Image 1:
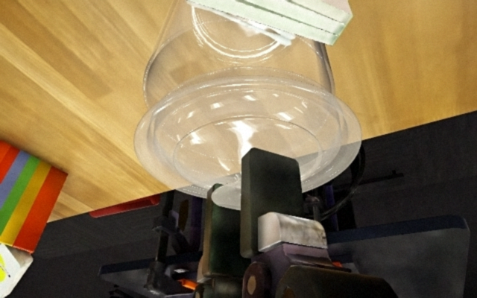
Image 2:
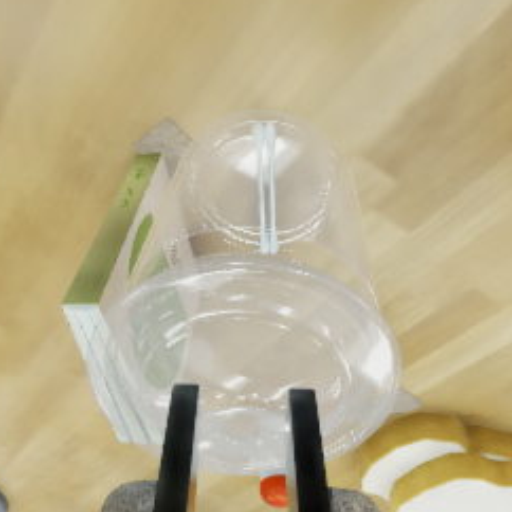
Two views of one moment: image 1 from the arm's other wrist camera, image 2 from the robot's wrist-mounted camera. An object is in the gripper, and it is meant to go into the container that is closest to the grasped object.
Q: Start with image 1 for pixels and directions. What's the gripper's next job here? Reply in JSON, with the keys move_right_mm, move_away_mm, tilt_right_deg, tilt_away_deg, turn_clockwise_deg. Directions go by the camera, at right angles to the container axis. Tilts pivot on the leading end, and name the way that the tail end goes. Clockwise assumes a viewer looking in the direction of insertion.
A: {"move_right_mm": -4.6, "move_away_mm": -1.5, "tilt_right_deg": -3, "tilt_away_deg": -6, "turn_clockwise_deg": 0}
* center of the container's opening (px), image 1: (237, 106)
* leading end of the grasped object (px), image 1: (246, 135)
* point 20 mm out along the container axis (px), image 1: (236, 138)
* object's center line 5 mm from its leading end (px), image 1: (246, 145)
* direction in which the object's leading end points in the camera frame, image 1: [-0.01, -0.84, 0.54]
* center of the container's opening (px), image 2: (250, 325)
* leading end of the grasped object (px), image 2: (244, 357)
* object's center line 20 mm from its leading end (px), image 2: (243, 410)
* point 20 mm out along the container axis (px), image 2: (245, 374)
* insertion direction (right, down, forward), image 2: [0.09, -0.61, 0.78]
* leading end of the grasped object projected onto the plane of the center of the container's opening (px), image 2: (248, 316)
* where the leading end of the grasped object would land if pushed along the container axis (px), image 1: (247, 108)
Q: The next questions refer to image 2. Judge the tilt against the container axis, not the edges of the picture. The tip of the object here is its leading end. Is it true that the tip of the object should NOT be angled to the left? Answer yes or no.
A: yes
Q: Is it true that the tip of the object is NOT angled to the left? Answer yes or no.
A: no
